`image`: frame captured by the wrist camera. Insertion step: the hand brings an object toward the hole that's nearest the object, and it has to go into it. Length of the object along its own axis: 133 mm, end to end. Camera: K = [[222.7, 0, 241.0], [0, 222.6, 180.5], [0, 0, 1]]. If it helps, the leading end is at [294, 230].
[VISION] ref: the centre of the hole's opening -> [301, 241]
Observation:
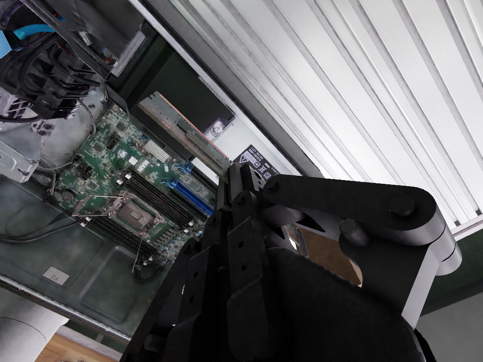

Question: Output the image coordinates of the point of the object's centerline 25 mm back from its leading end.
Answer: [274, 212]

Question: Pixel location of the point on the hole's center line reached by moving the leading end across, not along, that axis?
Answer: [285, 227]

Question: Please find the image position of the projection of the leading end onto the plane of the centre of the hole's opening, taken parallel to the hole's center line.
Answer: [310, 245]

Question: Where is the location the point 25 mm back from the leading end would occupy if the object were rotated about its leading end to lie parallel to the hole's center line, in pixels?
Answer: [273, 210]

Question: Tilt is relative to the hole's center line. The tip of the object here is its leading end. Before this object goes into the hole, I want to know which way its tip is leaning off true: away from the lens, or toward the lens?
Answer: Away from the lens

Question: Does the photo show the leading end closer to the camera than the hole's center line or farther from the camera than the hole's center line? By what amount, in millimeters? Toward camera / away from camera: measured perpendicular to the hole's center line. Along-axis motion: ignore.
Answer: 11 mm closer

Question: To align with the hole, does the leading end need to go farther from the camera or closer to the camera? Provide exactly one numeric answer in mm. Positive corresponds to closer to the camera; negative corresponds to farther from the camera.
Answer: -11
